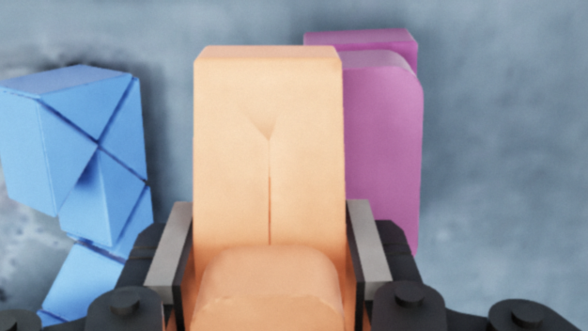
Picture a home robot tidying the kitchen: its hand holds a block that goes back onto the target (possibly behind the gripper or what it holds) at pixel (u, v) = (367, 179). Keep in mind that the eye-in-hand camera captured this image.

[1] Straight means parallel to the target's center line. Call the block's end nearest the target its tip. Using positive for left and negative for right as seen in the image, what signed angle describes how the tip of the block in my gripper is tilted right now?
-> 2°
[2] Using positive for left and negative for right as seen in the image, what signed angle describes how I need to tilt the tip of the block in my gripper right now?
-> -2°
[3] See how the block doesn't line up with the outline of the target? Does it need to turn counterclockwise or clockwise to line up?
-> counterclockwise
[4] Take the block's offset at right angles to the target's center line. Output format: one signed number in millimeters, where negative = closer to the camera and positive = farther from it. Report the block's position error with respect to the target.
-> -6.2
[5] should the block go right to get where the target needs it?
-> yes
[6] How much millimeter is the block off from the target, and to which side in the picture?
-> 24.6 mm to the left
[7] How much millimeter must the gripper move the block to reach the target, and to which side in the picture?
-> 24.6 mm to the right
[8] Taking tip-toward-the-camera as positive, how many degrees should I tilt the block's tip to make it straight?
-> 4 degrees
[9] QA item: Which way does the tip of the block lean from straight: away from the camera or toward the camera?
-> The tip leans 4° away from the camera.
